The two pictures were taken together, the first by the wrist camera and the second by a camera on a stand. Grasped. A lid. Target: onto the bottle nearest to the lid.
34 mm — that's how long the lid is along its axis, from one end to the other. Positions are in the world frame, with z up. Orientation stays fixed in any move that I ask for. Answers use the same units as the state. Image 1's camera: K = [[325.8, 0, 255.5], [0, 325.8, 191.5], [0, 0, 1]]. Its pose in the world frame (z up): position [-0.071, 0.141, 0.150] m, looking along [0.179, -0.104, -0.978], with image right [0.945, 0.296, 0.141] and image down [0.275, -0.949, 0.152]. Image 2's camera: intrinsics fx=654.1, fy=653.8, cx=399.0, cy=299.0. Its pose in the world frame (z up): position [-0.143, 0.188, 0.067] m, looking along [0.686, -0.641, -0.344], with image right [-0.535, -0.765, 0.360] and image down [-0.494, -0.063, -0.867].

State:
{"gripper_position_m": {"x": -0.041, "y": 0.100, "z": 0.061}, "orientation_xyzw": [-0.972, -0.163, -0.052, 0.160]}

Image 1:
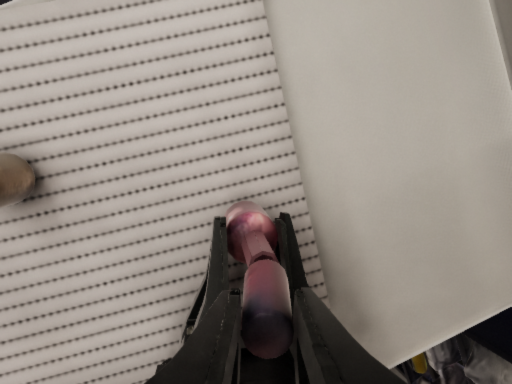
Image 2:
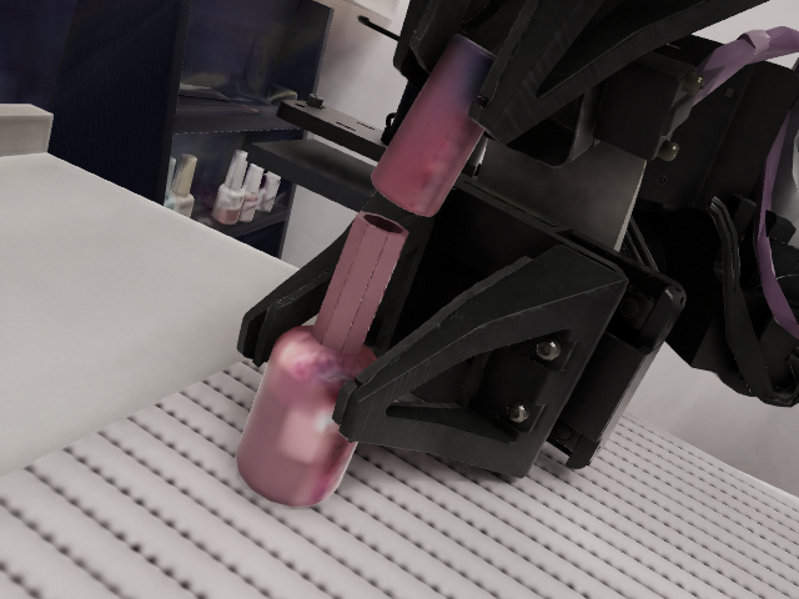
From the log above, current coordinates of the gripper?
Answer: {"x": -0.041, "y": 0.100, "z": 0.061}
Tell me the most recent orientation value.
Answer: [-0.972, -0.163, -0.052, 0.160]
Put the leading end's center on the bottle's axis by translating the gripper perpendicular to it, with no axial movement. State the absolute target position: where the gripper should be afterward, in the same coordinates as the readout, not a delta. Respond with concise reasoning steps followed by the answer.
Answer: Now at {"x": -0.041, "y": 0.100, "z": 0.061}
Move by {"x": 0.000, "y": 0.003, "z": 0.000}
x: -0.041 + 0.000 = -0.041
y: 0.100 + 0.003 = 0.103
z: 0.061 + 0.000 = 0.061
Answer: {"x": -0.041, "y": 0.103, "z": 0.061}
